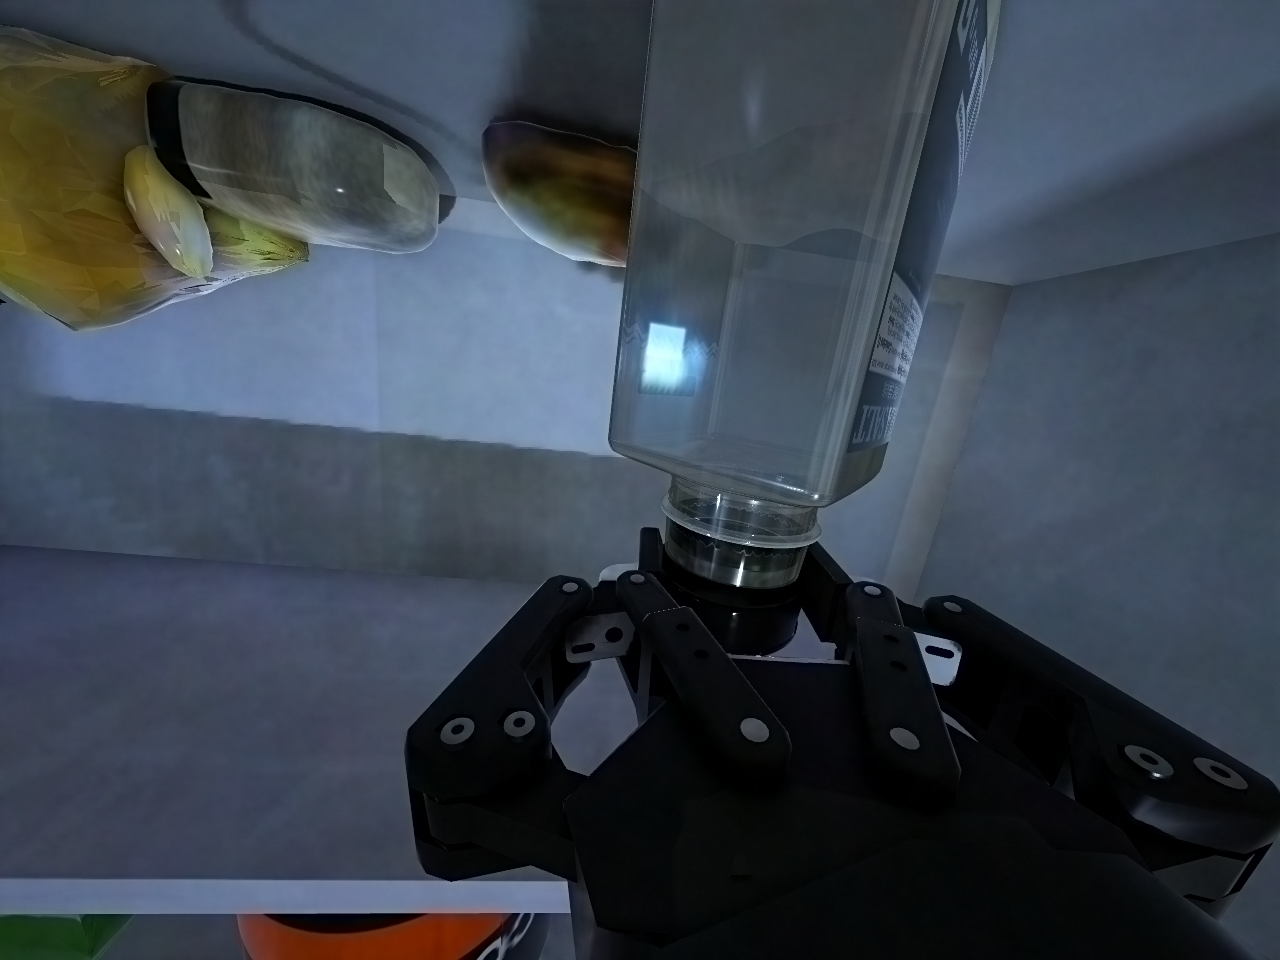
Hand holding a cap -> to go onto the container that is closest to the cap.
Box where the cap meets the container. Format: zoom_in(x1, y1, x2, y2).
zoom_in(600, 440, 860, 700)
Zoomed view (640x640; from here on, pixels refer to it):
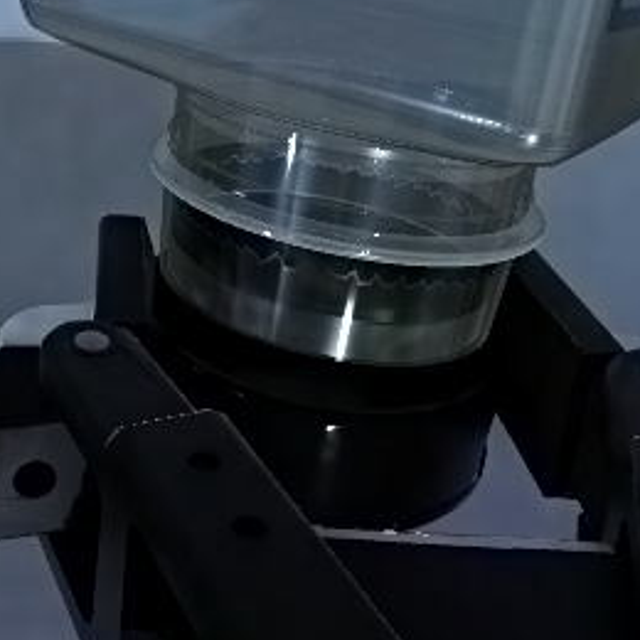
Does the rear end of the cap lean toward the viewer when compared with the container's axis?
no
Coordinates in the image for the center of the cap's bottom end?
(317, 305)
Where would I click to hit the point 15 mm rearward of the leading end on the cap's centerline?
(303, 391)
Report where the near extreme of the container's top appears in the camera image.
(306, 356)
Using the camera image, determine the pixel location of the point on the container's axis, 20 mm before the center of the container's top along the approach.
(297, 402)
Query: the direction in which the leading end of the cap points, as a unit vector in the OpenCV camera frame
[0.08, -0.95, -0.31]
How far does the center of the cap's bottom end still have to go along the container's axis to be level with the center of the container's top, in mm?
3.6 mm
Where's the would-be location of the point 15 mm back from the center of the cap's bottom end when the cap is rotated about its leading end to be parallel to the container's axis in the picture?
(300, 394)
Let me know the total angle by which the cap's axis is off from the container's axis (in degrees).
4 degrees
